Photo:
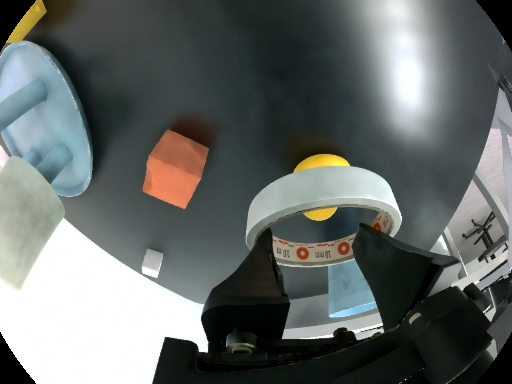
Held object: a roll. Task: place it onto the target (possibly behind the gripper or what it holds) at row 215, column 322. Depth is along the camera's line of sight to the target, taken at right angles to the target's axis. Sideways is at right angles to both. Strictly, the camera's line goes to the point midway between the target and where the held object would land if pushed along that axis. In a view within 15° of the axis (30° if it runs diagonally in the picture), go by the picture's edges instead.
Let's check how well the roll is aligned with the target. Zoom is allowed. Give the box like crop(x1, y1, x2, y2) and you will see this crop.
crop(160, 110, 390, 340)
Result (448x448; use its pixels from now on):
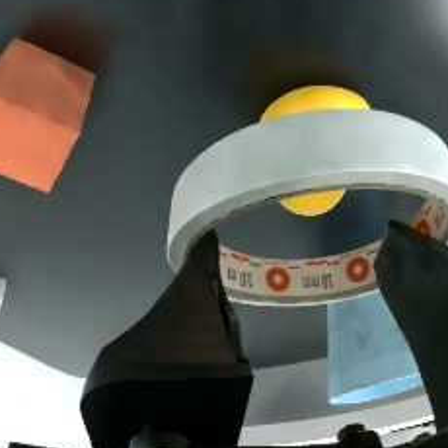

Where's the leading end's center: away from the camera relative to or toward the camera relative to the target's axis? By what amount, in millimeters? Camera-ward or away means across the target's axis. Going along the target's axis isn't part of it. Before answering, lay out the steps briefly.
Leading end at (315, 209), target at (315, 205)
Gap along the axis ≈ 5.8 mm
Pushed straight on, it lands at (311, 195)
Its miss has a component of 11.5 px toward the camera
Scale that way ≈ 1.81 px/mm
Offset = 11.5 / 1.81 = 6.4 mm
=> 6.4 mm toward

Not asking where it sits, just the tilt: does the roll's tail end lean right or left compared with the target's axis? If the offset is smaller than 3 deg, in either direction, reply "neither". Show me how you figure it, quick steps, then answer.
Leading end at (315, 209)
10 mm back along its center line: (319, 237)
If it were straight, that would be at (321, 235)
The difference has a component of 2.9 px left
At about 3.33 px/mm, that's 2.9 / 3.33 = 0.9 mm
Its tail end leans asin(0.9 / 10) = 5° that way, so its leading end points right
=> Left

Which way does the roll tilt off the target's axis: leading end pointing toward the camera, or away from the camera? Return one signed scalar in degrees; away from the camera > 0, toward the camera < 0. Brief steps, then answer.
If it were straight, the roll would be seen about 55° from end-on
It's seen about 60° from end-on
Its tail end leans 60 - 55 = 5° away from the camera, so its leading end points toward the camera
=> -5

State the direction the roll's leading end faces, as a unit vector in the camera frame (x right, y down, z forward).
[0.06, -0.78, 0.62]

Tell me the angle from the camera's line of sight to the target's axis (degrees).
54

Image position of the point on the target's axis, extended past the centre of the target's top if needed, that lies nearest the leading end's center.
(319, 219)
